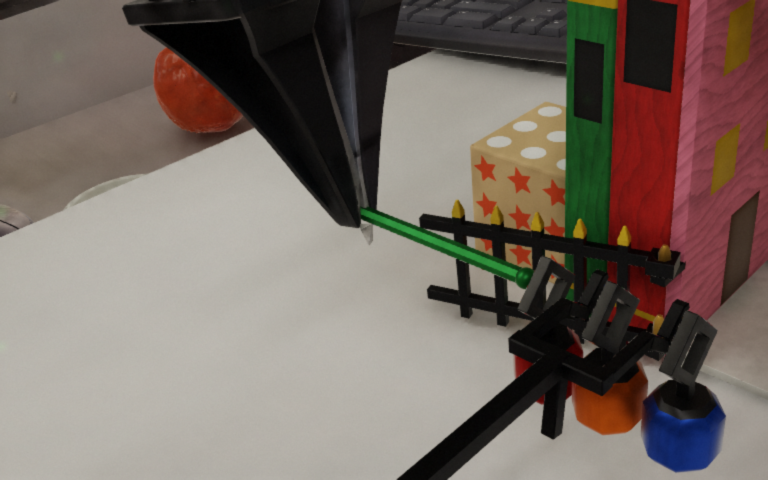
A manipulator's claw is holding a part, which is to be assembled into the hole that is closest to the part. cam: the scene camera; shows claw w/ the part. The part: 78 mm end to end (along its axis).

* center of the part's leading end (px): [535, 282]
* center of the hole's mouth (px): [605, 315]
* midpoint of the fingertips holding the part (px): [353, 219]
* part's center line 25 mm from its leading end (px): [456, 250]
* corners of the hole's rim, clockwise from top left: [606, 293], [620, 302], [605, 337], [590, 329]
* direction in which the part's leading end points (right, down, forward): [0.70, 0.30, -0.65]
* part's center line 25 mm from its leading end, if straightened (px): [456, 250]
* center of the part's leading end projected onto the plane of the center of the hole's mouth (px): [614, 314]

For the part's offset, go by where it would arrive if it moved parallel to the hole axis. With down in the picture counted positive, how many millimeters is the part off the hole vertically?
-1.1 mm

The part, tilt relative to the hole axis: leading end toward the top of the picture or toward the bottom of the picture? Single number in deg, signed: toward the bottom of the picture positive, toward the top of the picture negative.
0.0

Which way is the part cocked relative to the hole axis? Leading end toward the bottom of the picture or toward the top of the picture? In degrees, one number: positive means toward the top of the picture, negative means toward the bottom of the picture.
0.0

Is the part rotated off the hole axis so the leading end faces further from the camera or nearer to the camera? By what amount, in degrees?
0.4 deg nearer

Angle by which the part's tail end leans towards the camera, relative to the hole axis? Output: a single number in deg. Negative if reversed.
-0.4

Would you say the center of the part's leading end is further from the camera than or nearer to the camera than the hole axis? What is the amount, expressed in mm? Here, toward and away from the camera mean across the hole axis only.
3.8 mm further

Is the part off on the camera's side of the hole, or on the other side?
the other side
